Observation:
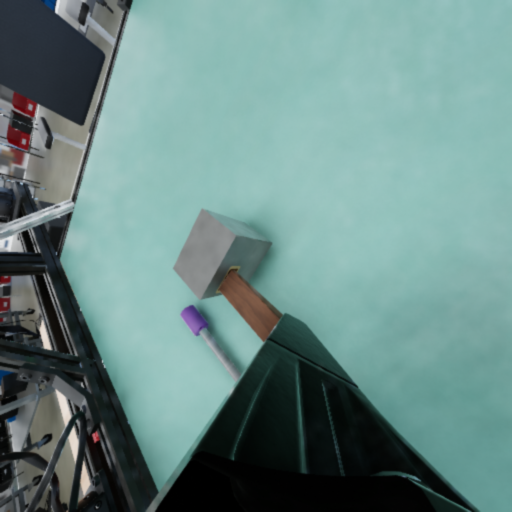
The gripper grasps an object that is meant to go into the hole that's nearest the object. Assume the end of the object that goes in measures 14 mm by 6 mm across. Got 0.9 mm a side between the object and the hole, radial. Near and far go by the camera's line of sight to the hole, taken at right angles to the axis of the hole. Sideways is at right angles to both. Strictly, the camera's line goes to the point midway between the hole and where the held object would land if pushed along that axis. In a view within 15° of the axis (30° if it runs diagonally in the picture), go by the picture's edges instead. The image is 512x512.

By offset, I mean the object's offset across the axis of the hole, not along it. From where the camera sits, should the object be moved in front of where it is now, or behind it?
behind
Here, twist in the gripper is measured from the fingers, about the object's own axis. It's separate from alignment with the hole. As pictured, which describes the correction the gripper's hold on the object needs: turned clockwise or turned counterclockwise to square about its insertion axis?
It needs to be turned counterclockwise.
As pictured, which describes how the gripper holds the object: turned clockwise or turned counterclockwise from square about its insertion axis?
It's held turned clockwise from square.
